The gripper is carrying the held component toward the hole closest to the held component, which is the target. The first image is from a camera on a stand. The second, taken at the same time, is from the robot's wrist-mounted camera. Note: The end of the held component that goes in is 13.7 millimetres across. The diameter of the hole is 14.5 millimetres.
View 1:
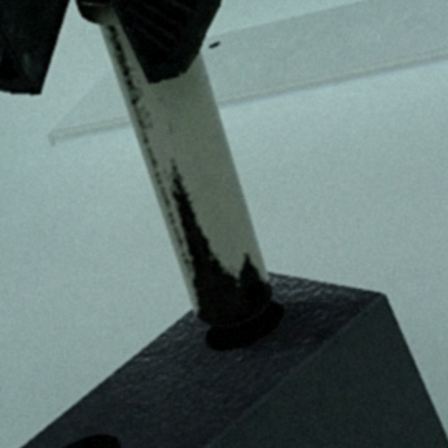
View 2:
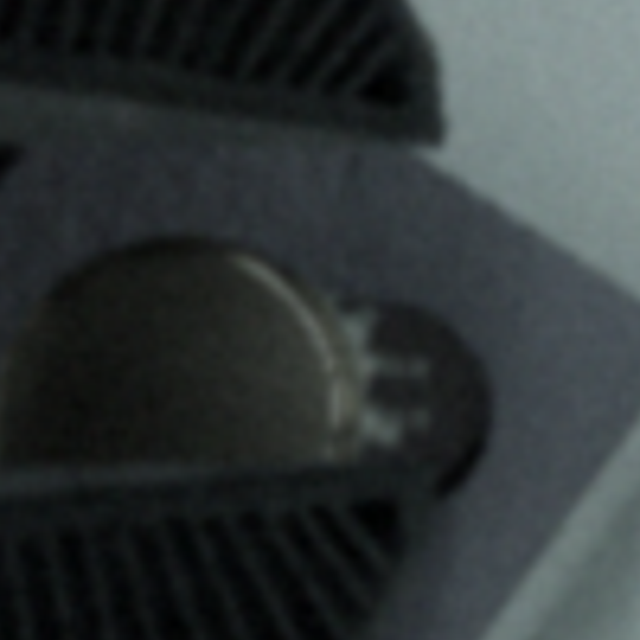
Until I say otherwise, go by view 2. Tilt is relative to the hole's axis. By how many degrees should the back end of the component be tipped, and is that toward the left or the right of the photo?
7°, toward the right.
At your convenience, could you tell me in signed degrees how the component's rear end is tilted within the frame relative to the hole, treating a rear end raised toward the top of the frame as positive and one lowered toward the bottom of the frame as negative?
-11°
